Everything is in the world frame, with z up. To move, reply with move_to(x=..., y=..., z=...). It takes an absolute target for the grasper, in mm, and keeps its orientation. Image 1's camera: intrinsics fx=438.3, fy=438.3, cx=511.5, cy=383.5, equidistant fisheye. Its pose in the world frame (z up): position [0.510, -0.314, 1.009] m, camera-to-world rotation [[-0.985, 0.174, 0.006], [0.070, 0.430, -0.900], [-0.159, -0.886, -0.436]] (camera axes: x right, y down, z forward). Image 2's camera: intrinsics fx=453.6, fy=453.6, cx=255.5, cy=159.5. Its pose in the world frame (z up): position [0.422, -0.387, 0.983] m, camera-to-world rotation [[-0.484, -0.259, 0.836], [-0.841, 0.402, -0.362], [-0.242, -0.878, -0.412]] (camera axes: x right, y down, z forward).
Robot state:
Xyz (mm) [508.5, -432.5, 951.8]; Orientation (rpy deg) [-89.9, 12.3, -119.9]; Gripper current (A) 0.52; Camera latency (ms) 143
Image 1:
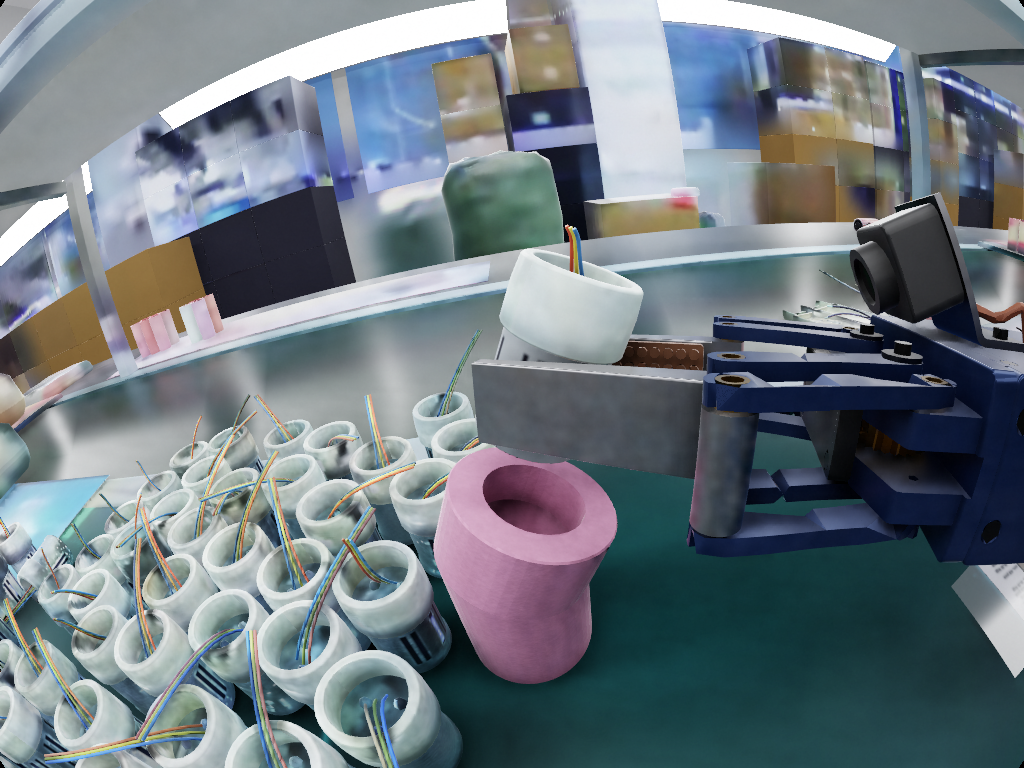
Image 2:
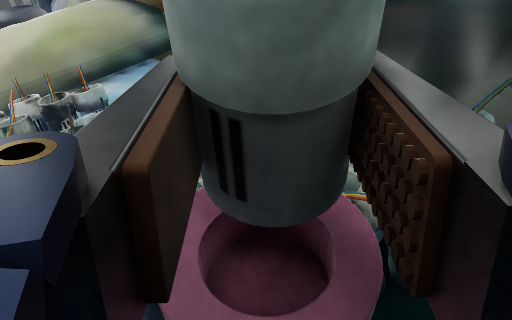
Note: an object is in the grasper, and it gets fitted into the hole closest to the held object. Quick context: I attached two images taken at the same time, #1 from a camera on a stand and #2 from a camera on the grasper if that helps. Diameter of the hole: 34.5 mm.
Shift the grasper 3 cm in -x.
move_to(x=478.5, y=-432.5, z=951.8)
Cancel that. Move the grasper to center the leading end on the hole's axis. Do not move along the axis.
move_to(x=502.0, y=-425.4, z=949.0)
